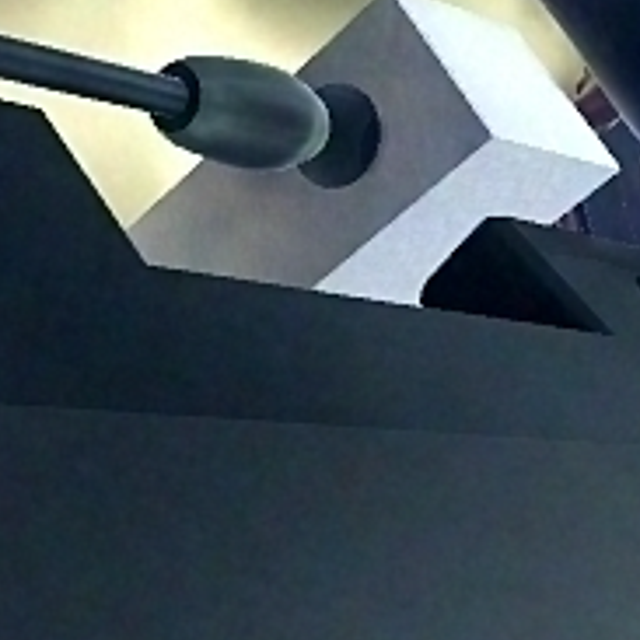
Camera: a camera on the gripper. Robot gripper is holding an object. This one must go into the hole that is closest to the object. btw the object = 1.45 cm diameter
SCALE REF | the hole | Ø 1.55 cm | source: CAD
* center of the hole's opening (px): [334, 135]
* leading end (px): [301, 127]
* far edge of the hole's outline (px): [291, 125]
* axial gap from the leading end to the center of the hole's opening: 13.9 mm
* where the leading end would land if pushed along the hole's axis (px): [357, 140]
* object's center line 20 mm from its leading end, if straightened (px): [212, 106]
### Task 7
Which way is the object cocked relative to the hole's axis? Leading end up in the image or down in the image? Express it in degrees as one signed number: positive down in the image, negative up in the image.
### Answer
-0.6
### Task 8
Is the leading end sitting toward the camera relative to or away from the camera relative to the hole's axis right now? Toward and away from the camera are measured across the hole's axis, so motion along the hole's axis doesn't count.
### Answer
toward
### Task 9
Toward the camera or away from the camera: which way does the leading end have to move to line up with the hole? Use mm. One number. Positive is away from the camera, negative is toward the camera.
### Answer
4.0
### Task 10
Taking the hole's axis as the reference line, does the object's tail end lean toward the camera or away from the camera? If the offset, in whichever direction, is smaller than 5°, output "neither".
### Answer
neither
